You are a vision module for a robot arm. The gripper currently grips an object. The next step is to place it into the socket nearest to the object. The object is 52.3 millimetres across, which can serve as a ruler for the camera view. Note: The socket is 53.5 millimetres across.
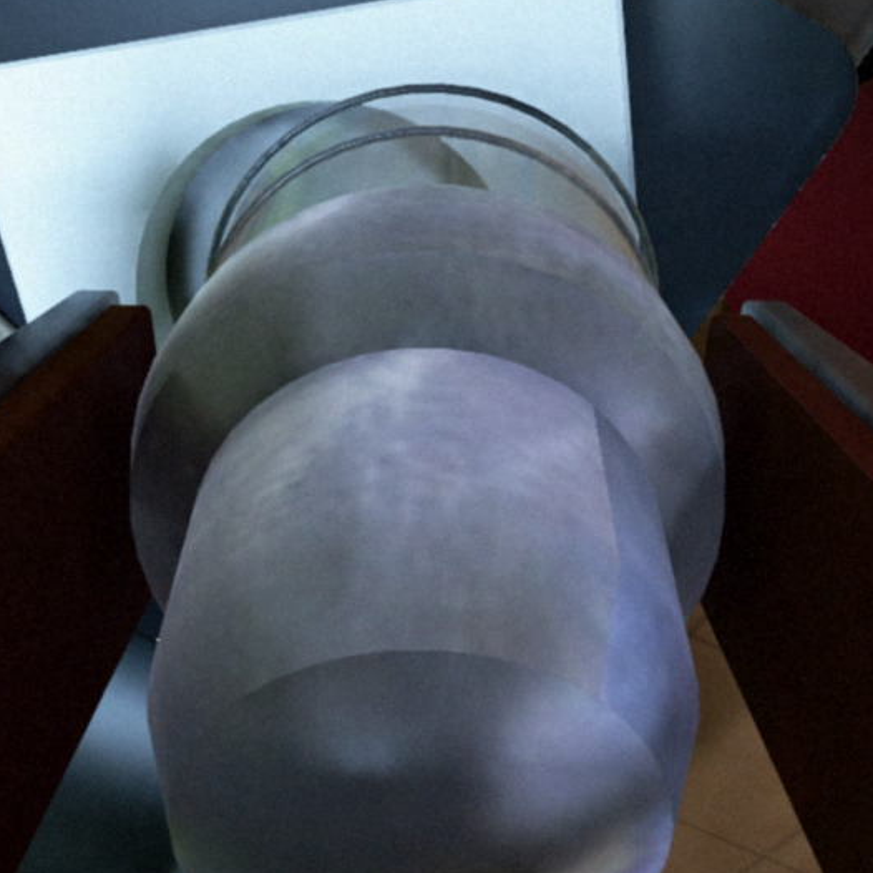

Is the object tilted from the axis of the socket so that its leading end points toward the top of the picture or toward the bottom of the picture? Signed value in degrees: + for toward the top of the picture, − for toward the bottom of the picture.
8
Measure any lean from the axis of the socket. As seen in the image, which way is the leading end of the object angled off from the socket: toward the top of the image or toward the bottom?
top
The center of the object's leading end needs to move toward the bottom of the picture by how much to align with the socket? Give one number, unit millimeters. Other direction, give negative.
2
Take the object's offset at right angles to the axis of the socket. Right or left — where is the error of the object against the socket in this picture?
Right
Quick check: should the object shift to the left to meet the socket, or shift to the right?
It should shift to the left.
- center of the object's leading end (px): (431, 320)
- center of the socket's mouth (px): (330, 306)
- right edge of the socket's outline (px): (524, 307)
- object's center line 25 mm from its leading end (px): (429, 418)
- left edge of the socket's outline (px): (136, 306)
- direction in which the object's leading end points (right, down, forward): [0.00, -0.44, 0.90]
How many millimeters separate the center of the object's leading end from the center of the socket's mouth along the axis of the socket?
Unclear from nearly end-on: probably 12 to 25 mm. A look from the side would help.
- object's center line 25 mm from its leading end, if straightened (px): (426, 382)
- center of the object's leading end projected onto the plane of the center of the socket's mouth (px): (433, 293)
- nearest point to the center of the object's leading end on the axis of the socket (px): (310, 336)
